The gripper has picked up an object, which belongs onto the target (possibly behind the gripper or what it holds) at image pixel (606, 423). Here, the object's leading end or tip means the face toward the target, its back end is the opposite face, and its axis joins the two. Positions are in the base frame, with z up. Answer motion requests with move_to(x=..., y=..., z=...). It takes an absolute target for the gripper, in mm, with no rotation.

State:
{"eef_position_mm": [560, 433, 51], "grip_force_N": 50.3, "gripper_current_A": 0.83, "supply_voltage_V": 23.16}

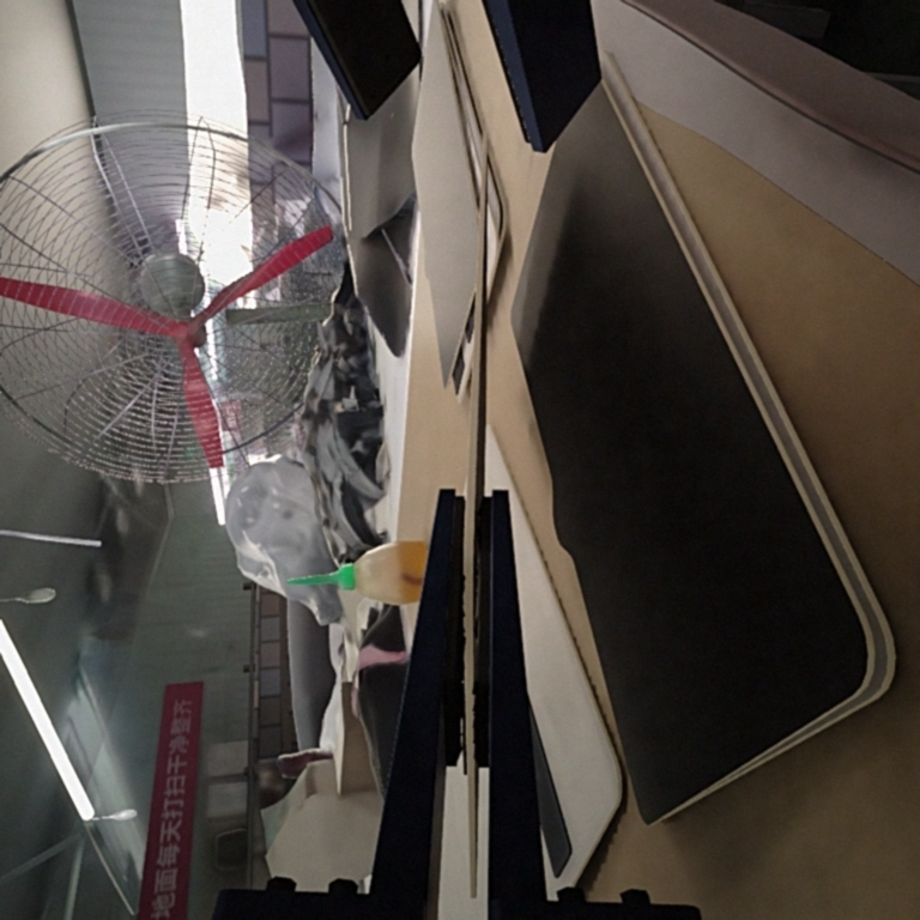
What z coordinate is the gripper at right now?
51
